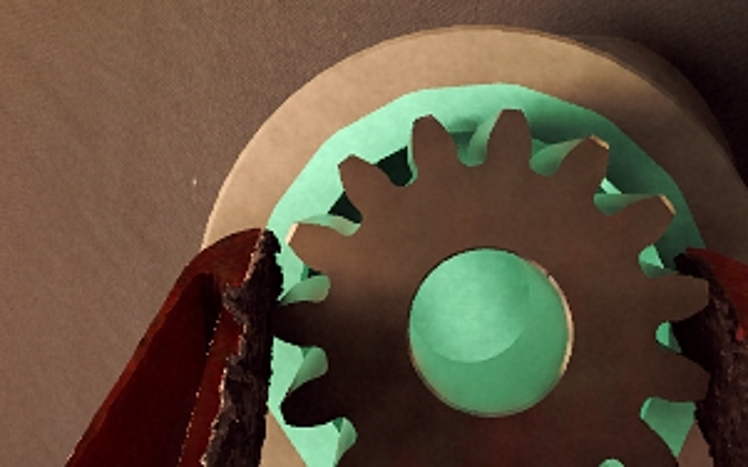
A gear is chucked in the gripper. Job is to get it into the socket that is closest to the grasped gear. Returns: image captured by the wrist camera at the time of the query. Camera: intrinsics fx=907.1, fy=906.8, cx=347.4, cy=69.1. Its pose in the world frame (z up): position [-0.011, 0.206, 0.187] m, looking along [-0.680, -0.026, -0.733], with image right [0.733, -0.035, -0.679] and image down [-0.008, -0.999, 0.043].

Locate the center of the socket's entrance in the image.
x=481, y=315

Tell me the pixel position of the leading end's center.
x=467, y=297

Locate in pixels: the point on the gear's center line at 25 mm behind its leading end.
x=488, y=330

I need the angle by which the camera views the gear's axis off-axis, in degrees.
8.2°

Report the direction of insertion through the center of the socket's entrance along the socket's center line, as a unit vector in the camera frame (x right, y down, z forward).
[0.06, 0.02, 1.00]

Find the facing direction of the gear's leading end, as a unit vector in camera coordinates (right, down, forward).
[0.05, 0.13, 0.99]

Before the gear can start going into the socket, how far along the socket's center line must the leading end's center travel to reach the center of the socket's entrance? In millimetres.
Can't tell exactly when looking along the axis: roughly 3 to 16 mm. A look from the side would help.

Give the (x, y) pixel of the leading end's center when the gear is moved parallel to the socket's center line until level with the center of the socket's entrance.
x=463, y=286

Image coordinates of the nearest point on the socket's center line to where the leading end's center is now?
x=486, y=329

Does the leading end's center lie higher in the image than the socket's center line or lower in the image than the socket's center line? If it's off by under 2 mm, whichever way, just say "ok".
higher

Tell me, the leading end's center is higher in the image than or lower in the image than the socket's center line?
higher

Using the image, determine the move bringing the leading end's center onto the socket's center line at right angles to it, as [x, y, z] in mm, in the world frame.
[1.8, -3.9, -1.2]

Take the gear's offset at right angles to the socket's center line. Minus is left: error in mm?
-2 mm

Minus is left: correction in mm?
2 mm

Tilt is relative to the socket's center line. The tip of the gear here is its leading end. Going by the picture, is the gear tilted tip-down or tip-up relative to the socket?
tip-down

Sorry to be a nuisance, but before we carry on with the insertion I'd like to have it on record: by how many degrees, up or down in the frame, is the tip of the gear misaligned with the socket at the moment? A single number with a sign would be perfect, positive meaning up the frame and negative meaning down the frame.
-5.9°

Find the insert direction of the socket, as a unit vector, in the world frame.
[-0.64, -0.05, -0.77]
